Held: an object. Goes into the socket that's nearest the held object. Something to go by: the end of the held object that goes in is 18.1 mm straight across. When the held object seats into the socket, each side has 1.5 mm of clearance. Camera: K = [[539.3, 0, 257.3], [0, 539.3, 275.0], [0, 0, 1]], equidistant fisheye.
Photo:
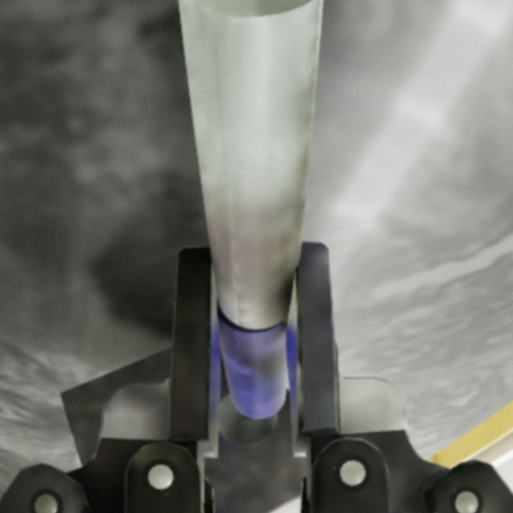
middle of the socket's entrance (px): [246, 416]
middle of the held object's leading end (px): [258, 392]
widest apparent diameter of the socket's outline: 61 px
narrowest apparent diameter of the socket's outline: 55 px
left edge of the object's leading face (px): [230, 397]
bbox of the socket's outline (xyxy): [215, 389, 276, 444]
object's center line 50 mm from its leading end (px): [249, 324]
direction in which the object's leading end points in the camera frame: [0.04, 0.52, 0.85]
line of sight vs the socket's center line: 26°
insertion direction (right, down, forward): [0.06, 0.64, 0.76]
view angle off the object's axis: 19°
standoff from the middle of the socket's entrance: 15.6 mm
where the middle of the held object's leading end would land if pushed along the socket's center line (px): [261, 413]
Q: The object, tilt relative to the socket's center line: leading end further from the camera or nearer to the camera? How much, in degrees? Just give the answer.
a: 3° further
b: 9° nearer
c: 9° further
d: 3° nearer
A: c
